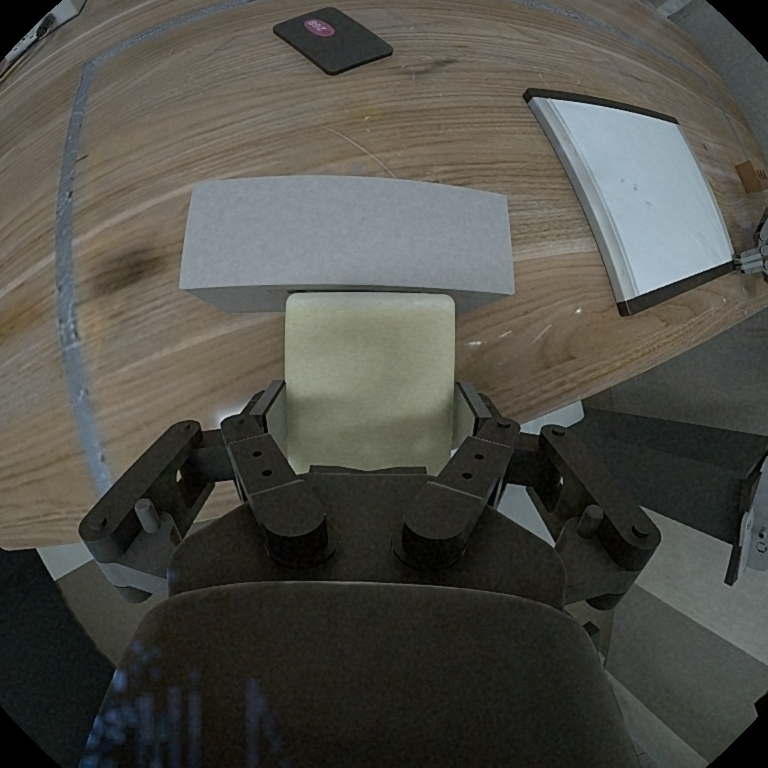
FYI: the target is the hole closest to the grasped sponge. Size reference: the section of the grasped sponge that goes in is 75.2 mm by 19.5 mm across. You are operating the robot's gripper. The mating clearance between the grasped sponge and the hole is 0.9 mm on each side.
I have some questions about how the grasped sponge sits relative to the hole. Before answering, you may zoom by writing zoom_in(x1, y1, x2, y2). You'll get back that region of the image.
zoom_in(160, 190, 460, 490)
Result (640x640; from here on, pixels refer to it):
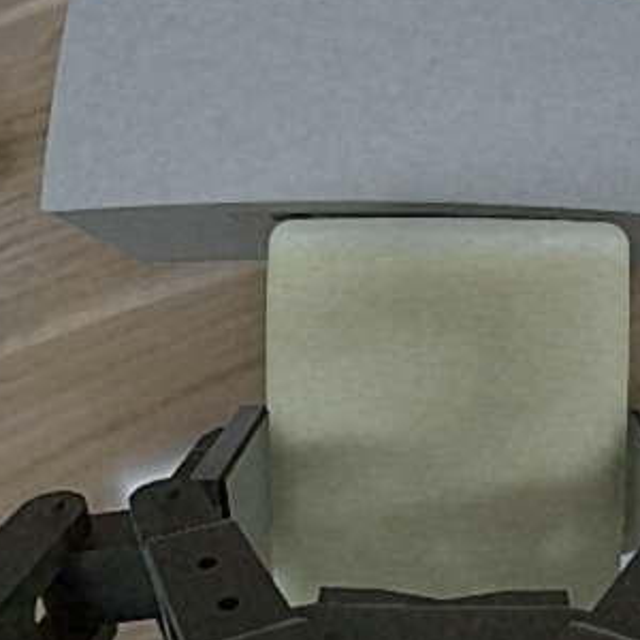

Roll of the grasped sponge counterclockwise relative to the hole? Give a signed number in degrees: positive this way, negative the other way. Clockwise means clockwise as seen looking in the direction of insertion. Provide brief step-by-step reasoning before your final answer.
Across its leading end, its midline runs from [288, 223] to [623, 227]
Matched to the hole, that would run from [284, 219] to [618, 230]
So it's rolled about 7° counterclockwise
=> 7

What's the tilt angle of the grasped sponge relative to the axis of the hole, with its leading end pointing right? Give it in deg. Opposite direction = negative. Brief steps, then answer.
Leading end at [455, 222]
50 mm back along its center line: [453, 464]
If it were straight, that would be at [455, 465]
The difference has a component of 2.3 px left
At about 4.87 px/mm, that's 2.3 / 4.87 = 0.5 mm
Its back end leans asin(0.5 / 50) = 1° that way, so its leading end points right
=> 1

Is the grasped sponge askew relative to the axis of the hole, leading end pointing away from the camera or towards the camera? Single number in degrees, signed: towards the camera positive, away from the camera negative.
1

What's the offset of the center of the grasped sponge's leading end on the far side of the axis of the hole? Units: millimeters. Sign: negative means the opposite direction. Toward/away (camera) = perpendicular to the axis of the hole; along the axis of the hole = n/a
-7.8
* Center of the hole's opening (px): [452, 225]
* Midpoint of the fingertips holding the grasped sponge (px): [451, 447]
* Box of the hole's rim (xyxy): [270, 212, 620, 240]
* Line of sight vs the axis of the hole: 78°

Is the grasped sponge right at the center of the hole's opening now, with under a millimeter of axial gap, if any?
Yes
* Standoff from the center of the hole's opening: 1.0 mm
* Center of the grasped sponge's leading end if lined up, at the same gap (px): [452, 229]
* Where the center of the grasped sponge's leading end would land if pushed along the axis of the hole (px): [455, 217]
